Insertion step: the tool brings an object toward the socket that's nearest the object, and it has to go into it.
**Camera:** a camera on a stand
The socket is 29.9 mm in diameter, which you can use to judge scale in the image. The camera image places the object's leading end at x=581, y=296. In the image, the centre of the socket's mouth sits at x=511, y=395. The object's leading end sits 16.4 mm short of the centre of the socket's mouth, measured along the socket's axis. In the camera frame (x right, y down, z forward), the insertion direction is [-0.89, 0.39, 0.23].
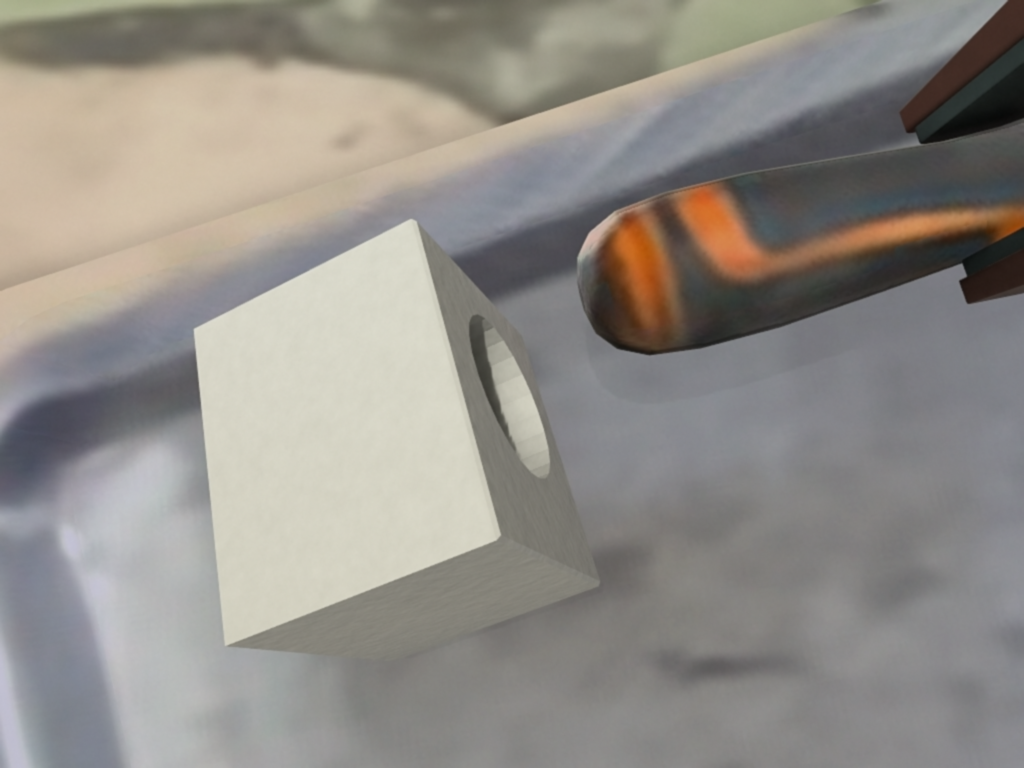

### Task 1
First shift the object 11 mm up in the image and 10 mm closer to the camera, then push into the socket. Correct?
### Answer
No. That move goes the wrong way. Swing the object's back end 9.8° up in the image and 10.8° closer to the camera, pivoting on its leading end. Shift the object 11 mm down in the image and 10 mm closer to the camera. Then slide it straight in.

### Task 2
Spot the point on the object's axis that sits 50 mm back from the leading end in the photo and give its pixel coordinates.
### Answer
x=860, y=225

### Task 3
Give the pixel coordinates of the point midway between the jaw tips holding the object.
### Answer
x=993, y=189

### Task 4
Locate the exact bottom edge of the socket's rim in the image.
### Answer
x=547, y=476

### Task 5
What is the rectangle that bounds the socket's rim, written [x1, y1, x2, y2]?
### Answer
[469, 314, 550, 478]

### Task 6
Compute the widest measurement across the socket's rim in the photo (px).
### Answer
179 px

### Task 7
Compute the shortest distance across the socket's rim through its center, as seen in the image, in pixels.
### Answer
42 px

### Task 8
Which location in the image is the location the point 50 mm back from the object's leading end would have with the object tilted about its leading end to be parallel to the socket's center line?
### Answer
x=861, y=169

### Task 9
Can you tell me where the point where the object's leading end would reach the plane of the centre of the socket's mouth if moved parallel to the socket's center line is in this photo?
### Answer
x=498, y=334

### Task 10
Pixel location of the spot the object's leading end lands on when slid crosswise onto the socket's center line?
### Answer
x=600, y=356
